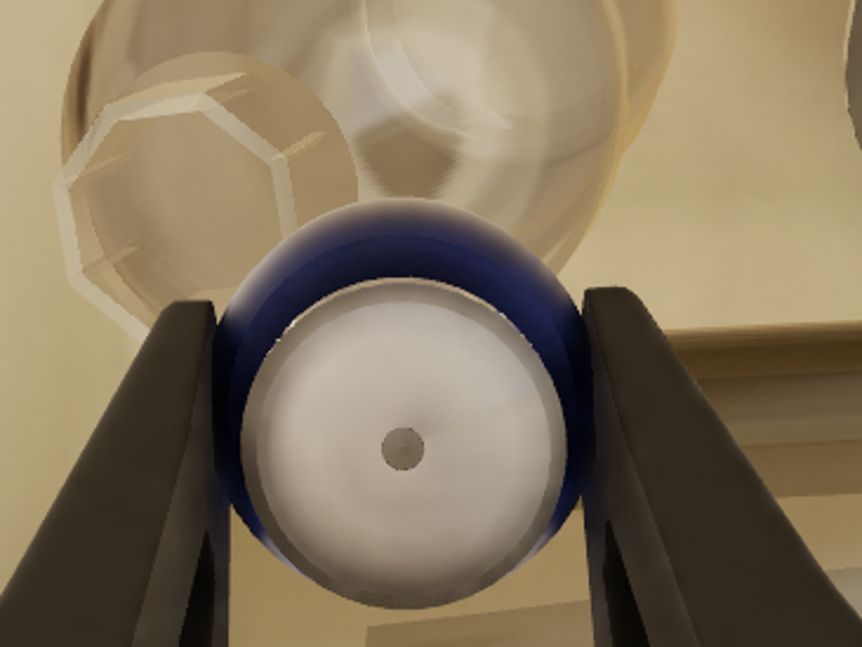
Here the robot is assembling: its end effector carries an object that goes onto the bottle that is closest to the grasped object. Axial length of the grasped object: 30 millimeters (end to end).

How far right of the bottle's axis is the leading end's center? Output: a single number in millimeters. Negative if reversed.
18.9

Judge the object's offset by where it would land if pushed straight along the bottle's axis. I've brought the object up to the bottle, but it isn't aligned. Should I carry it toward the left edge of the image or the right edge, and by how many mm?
The left edge, 18.9 mm

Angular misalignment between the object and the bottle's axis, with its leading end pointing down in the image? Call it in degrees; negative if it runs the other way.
10

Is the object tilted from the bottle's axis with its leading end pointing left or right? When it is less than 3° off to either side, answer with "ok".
Left

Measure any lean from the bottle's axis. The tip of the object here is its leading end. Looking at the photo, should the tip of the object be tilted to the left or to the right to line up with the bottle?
To the right.

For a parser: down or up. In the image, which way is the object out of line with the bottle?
down

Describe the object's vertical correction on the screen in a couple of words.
Move it up

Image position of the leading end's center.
(400, 375)

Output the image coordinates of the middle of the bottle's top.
(175, 221)

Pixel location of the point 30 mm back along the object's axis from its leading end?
(402, 448)

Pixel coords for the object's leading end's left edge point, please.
(222, 366)

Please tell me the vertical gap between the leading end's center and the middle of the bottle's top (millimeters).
4.0 mm

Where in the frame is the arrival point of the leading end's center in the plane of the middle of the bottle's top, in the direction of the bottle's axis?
(411, 360)

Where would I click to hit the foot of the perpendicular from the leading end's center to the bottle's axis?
(158, 233)

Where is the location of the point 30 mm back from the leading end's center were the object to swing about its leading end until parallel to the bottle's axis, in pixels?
(292, 534)
